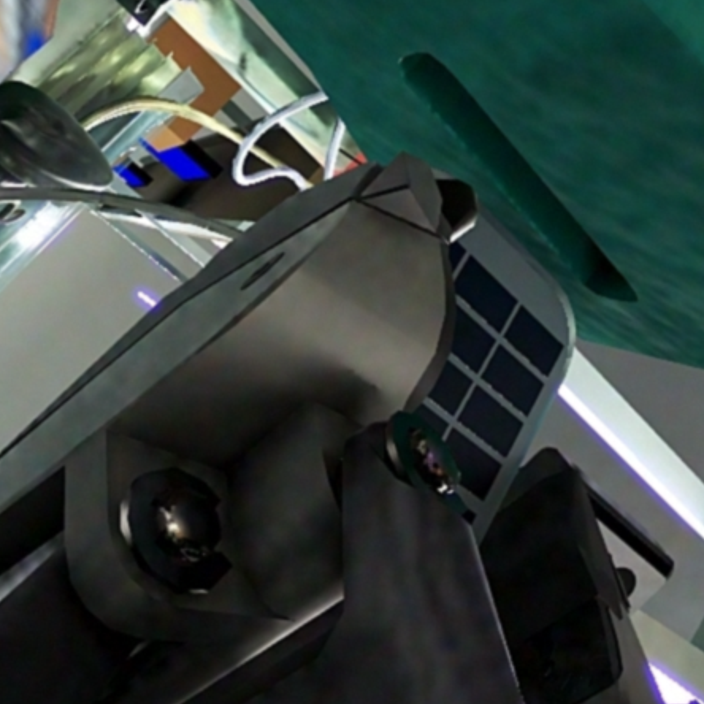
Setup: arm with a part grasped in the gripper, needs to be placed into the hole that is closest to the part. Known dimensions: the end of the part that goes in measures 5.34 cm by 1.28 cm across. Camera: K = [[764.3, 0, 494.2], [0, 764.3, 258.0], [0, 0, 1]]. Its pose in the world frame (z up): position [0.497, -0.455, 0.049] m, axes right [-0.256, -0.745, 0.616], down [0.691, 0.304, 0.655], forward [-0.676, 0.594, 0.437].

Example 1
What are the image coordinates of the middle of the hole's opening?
(524, 190)

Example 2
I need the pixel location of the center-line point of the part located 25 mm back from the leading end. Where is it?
(426, 351)

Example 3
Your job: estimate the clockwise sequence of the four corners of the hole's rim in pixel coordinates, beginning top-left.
(388, 63), (430, 47), (647, 305), (593, 296)

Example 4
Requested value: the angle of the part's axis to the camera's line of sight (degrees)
66.3

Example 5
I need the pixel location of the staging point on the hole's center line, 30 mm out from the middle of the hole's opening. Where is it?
(405, 341)

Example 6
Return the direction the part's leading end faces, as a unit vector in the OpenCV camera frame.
[0.47, -0.80, 0.37]

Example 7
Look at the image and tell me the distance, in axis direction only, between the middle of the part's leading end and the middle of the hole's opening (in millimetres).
2

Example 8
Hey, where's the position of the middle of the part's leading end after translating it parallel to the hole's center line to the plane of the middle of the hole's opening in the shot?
(502, 226)

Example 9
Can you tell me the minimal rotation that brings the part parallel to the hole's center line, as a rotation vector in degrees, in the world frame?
[-2, 3, 7]

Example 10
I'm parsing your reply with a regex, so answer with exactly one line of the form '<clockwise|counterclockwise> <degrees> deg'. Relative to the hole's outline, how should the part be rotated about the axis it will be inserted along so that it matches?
counterclockwise 4.9 deg

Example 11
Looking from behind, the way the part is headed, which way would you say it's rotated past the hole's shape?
Clockwise.

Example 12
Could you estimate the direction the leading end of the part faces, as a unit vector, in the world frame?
[-0.93, -0.37, -0.07]

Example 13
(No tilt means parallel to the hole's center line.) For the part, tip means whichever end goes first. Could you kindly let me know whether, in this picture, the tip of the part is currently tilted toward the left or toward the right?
The tip is tilted toward the left.

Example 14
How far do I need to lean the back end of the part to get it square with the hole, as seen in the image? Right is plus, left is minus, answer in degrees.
-6.5°

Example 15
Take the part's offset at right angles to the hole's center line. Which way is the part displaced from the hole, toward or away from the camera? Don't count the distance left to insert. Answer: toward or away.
away

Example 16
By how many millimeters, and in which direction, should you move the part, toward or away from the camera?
19 mm toward the camera

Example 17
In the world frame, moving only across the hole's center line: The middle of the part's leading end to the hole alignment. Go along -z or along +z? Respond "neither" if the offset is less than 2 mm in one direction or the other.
-z

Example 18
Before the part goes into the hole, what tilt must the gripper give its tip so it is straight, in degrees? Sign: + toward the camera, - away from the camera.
+4.3°

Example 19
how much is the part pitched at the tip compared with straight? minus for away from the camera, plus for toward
-4.3°
